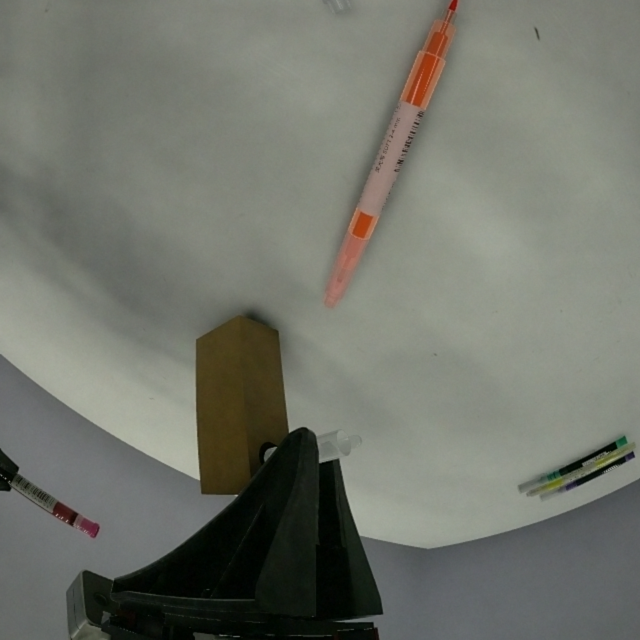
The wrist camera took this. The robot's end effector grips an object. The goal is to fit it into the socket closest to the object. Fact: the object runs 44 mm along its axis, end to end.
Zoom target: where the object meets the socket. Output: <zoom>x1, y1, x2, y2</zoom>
<zoom>230, 370, 400, 540</zoom>
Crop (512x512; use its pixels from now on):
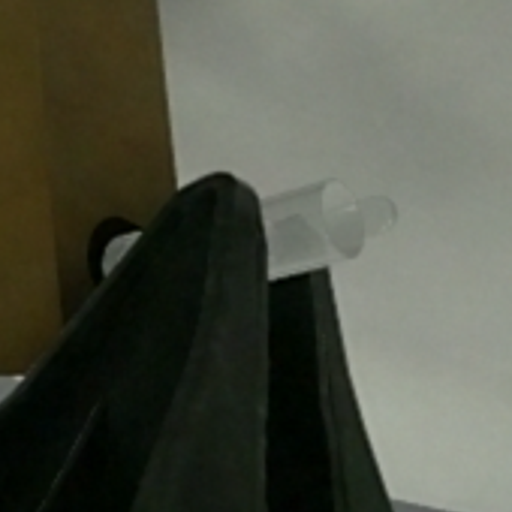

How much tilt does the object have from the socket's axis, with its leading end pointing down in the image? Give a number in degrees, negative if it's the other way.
4

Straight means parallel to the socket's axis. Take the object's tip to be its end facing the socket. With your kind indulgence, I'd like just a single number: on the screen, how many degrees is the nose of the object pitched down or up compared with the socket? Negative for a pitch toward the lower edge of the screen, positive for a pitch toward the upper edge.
-4°

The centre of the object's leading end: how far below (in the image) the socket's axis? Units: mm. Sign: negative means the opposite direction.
1.9

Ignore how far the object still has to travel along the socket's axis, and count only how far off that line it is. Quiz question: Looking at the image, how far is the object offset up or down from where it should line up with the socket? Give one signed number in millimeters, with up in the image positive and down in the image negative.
-1.9 mm

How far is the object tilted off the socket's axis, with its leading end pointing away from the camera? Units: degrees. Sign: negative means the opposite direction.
-3

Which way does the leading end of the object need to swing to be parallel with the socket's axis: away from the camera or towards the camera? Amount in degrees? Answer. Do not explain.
3 deg away

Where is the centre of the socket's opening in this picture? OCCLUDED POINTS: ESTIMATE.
(129, 260)

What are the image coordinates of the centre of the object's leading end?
(135, 272)

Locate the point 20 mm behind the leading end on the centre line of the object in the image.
(235, 248)

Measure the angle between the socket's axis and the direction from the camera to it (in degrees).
46

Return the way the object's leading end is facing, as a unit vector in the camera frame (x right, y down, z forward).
[-0.82, 0.41, 0.41]

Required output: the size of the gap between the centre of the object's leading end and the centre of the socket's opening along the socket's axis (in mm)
0.8

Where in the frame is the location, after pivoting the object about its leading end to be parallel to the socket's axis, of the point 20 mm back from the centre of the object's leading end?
(233, 257)

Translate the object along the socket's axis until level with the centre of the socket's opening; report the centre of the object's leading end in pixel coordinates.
(131, 272)
